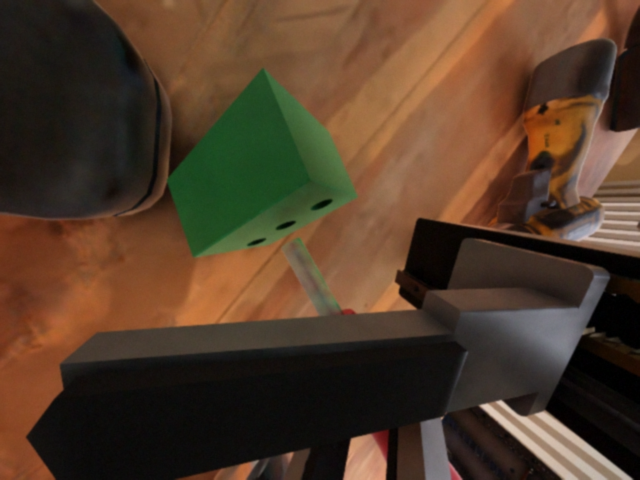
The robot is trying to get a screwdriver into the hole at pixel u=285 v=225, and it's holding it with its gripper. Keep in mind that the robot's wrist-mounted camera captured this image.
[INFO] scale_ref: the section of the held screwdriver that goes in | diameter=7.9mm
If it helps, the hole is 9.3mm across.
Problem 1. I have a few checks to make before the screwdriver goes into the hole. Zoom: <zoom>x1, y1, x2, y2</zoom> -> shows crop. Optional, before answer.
<zoom>210, 150, 410, 350</zoom>
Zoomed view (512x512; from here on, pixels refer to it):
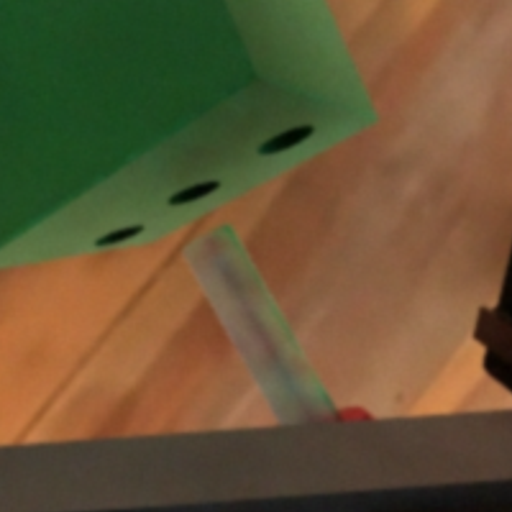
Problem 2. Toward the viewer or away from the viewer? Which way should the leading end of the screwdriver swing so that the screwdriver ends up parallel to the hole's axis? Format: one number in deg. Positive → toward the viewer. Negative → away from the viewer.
-1
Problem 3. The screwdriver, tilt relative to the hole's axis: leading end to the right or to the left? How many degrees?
left, 8 degrees
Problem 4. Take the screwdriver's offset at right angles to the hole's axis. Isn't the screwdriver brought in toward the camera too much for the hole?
Yes
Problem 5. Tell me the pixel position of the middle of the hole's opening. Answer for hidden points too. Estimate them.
(194, 193)
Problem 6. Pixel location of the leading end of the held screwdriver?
(205, 237)
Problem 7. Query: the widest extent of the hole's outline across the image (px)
56 px
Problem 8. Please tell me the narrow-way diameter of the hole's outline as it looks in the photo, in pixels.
13 px
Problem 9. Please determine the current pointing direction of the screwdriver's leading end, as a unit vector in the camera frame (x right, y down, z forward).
[-0.50, -0.86, 0.06]
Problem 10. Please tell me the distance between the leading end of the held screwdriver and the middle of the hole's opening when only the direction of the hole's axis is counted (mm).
9.7 mm
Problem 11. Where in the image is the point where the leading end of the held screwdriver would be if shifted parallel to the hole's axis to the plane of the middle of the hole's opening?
(180, 174)
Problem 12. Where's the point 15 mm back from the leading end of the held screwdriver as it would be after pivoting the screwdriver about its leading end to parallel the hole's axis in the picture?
(246, 339)
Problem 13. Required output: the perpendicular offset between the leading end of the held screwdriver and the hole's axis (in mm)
13.9 mm
